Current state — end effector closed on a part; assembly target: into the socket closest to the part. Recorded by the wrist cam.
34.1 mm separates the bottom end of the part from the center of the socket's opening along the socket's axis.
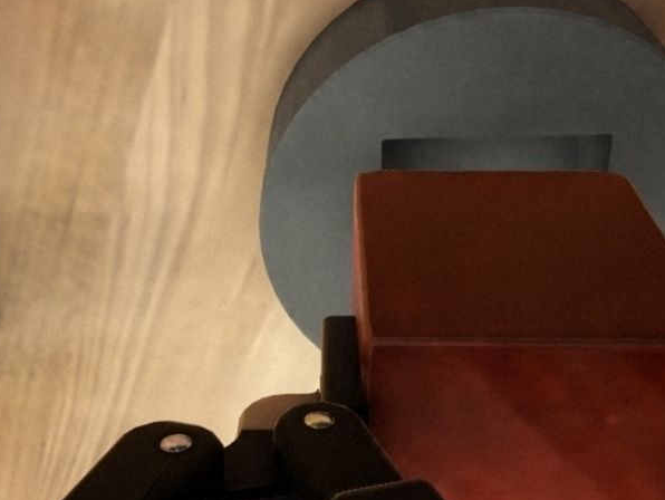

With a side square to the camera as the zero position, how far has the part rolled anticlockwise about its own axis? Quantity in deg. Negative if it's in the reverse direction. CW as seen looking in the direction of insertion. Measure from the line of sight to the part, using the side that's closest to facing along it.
-16
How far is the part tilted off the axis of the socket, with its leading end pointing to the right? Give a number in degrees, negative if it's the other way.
-1
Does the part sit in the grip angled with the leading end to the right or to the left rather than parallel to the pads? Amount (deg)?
0°
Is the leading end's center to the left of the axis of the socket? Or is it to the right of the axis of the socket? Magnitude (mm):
4.8 mm left
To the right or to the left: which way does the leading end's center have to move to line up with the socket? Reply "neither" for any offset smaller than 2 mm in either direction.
right
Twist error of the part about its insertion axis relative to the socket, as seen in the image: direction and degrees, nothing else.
clockwise 2°
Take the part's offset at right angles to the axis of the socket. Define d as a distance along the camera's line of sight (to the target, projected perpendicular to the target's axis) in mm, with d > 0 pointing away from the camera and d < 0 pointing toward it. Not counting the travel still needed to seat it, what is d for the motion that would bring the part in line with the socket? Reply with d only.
12.9
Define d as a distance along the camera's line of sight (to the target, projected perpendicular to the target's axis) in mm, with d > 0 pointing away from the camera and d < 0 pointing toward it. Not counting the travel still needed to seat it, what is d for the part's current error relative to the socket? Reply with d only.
-12.9
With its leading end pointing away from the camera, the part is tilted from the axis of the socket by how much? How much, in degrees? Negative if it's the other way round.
1
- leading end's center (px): (477, 279)
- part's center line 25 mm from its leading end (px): (497, 361)
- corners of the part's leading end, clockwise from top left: (354, 168), (626, 168), (584, 377), (349, 375)
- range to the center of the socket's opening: 21.6 cm
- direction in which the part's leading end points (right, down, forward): [0.03, -0.53, 0.85]
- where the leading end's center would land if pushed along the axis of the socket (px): (457, 192)
